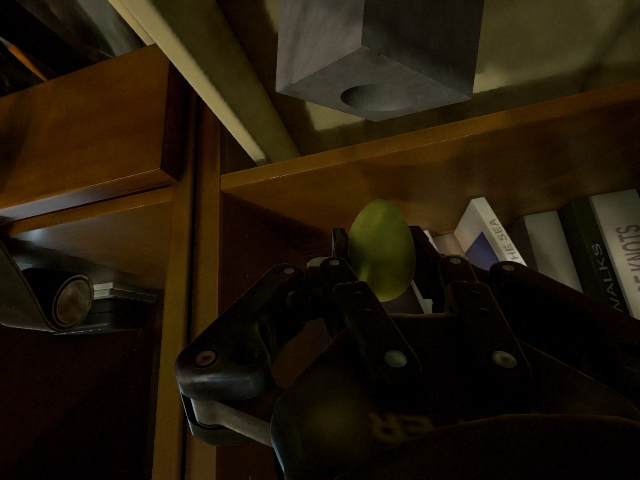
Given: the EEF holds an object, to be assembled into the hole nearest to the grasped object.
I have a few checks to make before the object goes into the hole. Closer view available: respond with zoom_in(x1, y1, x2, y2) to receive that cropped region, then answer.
zoom_in(150, 30, 530, 410)
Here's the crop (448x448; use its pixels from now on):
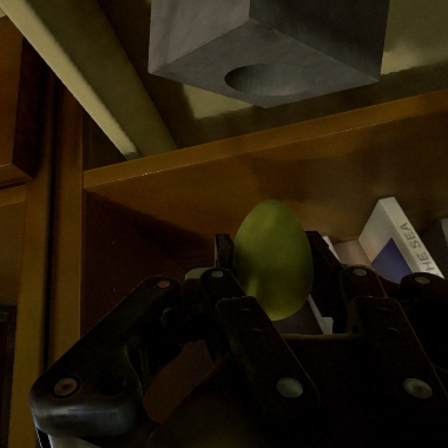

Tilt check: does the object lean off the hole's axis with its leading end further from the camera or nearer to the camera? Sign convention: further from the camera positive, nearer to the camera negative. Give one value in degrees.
+19

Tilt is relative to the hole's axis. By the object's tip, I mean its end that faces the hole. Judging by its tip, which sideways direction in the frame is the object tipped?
Left

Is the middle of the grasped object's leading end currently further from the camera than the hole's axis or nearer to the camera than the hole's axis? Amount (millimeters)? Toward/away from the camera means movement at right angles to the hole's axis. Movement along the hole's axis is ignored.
further, 7 mm

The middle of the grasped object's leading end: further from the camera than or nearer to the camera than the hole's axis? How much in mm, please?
further, 7 mm
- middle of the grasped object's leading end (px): (271, 200)
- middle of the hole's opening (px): (270, 81)
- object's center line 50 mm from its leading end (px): (269, 310)
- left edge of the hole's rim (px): (224, 80)
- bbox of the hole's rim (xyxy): [224, 63, 318, 95]
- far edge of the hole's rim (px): (269, 95)
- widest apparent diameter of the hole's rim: 94 px
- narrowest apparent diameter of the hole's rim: 32 px
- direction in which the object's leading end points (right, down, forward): [0.06, -0.97, 0.21]
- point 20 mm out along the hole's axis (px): (265, 130)
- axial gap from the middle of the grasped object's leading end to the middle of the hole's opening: 50 mm
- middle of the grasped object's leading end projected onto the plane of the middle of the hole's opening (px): (282, 87)
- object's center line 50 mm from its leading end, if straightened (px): (261, 306)
